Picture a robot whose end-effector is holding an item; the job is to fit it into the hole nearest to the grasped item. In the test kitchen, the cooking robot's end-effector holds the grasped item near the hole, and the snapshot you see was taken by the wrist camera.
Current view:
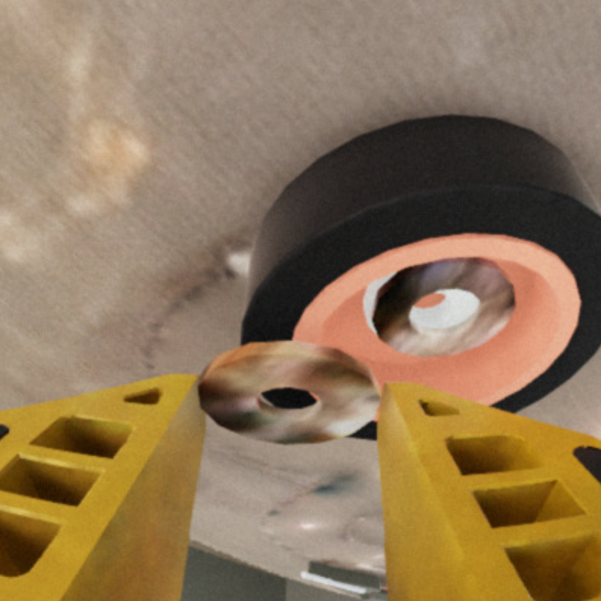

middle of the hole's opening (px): (438, 348)
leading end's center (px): (289, 393)
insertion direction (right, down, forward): [0.03, -0.57, 0.82]
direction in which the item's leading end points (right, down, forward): [0.03, -0.58, 0.81]
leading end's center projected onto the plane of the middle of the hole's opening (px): (290, 356)
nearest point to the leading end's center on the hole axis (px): (444, 385)
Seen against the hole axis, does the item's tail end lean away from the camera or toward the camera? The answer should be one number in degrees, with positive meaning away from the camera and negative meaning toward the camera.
1.1
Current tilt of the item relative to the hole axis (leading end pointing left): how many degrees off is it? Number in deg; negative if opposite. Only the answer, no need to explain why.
0.1
